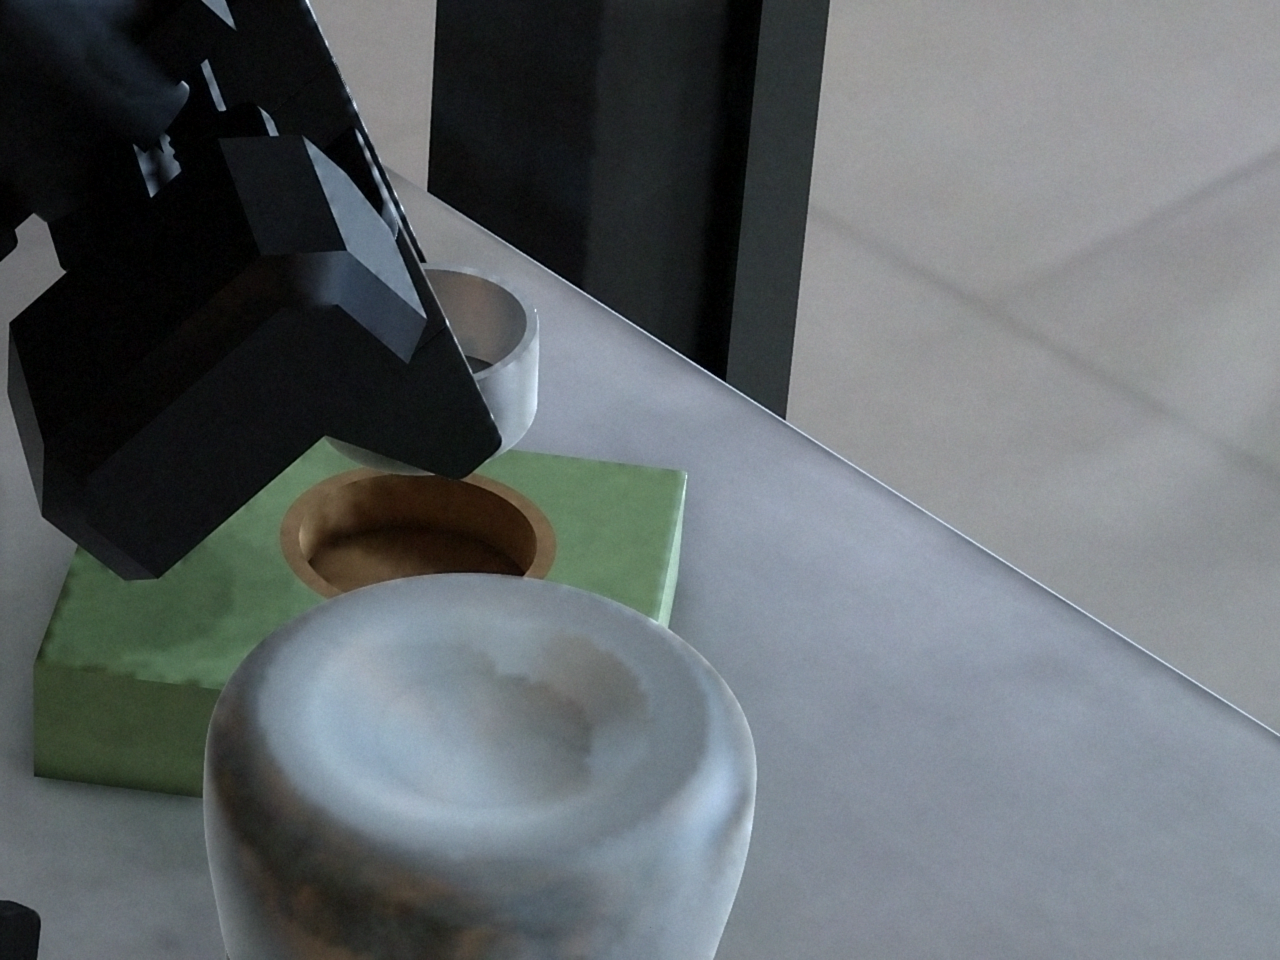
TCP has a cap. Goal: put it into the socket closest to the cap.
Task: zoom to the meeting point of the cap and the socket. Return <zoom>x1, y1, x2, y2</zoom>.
<zoom>240, 320, 670, 750</zoom>
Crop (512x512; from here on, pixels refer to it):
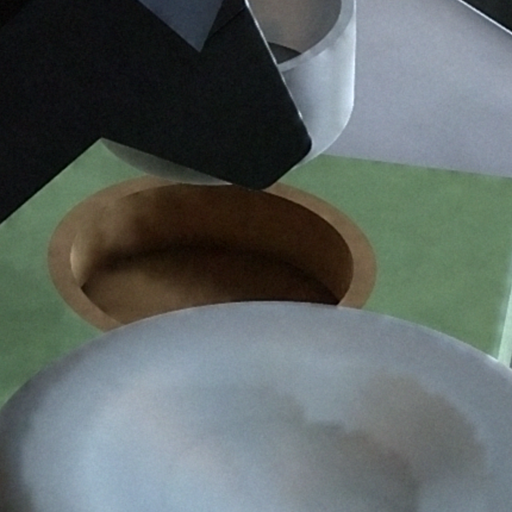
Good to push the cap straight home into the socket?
No. Swing the cap's top 5° right, pivoting on its lower end. Then slide it straight in.
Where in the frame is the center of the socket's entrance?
(212, 261)
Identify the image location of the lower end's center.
(221, 114)
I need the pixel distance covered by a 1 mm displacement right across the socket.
6.8
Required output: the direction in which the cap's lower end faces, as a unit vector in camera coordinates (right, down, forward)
[0.02, 0.80, 0.60]
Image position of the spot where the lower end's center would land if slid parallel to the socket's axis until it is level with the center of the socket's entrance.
(213, 262)
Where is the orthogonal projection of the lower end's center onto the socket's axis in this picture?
(220, 113)
